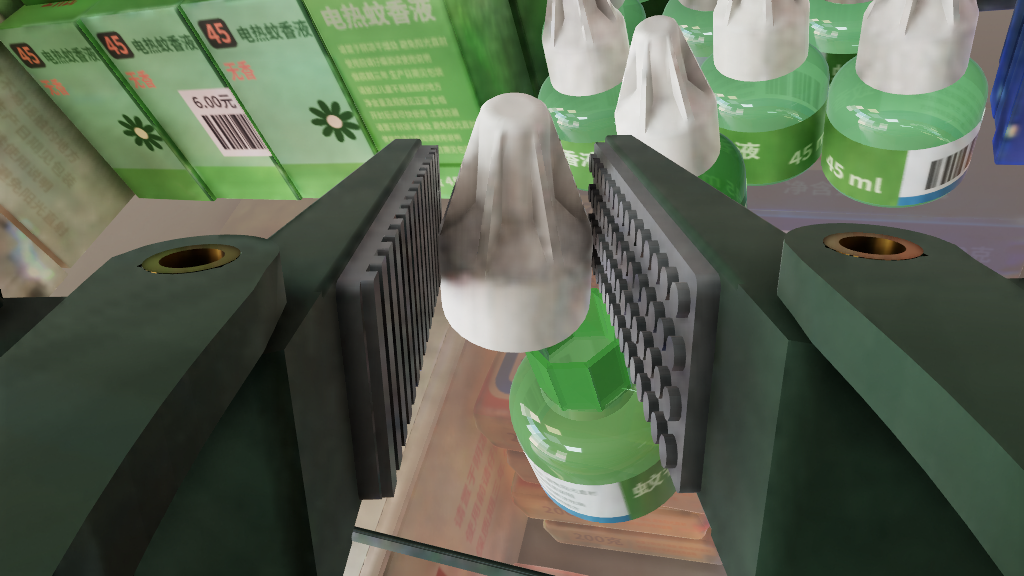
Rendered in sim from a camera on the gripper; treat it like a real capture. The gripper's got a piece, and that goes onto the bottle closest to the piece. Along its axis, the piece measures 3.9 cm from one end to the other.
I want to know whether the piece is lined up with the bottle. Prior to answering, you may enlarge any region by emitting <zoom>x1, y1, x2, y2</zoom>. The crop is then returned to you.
<zoom>330, 0, 890, 560</zoom>
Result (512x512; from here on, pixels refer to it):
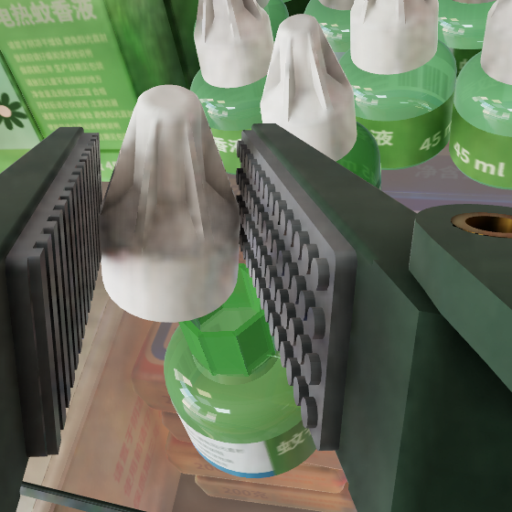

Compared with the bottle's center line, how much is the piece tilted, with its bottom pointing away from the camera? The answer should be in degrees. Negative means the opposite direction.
-1.3

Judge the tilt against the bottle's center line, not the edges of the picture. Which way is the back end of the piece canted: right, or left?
It's canted right.

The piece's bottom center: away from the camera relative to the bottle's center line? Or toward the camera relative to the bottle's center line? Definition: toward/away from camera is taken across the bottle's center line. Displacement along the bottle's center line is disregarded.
toward
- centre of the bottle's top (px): (221, 298)
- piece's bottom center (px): (170, 272)
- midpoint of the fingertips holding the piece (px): (168, 190)
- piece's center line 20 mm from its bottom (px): (169, 193)
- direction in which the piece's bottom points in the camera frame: [0.01, 0.72, 0.70]
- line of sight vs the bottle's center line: 38.6°
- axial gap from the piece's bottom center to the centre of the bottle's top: 16.8 mm
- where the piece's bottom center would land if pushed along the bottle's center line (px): (188, 319)
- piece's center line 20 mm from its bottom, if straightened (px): (142, 201)
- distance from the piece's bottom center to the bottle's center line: 8.7 mm
